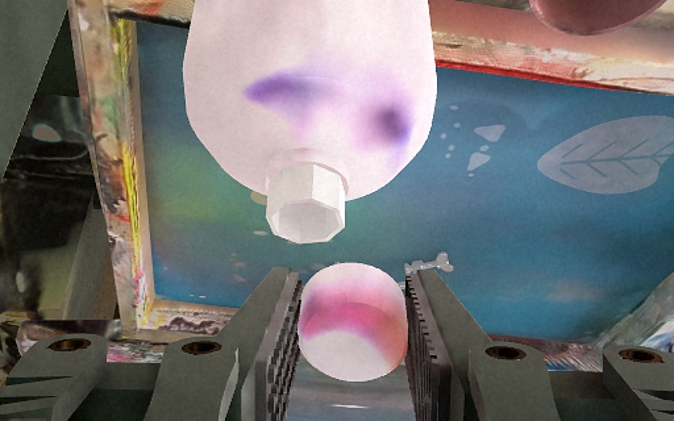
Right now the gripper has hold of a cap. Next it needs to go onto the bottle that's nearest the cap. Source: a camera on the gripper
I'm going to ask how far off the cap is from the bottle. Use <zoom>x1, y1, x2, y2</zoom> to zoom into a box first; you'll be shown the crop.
<zoom>140, 90, 450, 400</zoom>
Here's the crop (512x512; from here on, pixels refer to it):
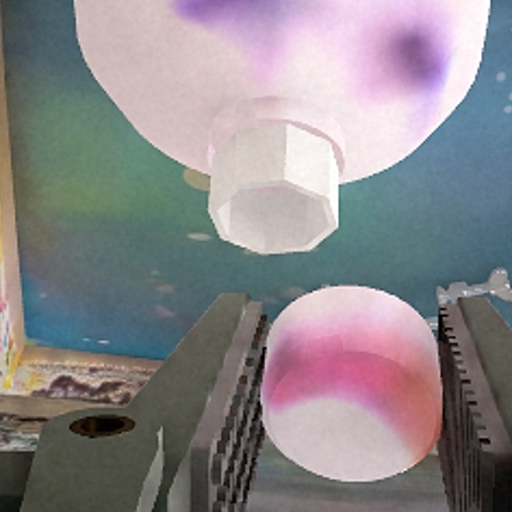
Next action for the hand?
Tilt the cap's tail end 27 deg to the far side, pivoting on its leading end. Move the cap 13.7 mm left. Then push it straight on.
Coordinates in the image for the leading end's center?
(352,357)
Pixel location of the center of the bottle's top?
(273,218)
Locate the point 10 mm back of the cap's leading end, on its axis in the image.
(351,395)
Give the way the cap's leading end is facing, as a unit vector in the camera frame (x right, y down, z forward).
[0.03, -0.44, 0.90]
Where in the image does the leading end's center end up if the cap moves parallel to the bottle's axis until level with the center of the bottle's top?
(352,220)
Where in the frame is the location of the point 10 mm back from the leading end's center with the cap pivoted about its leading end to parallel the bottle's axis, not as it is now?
(351,415)
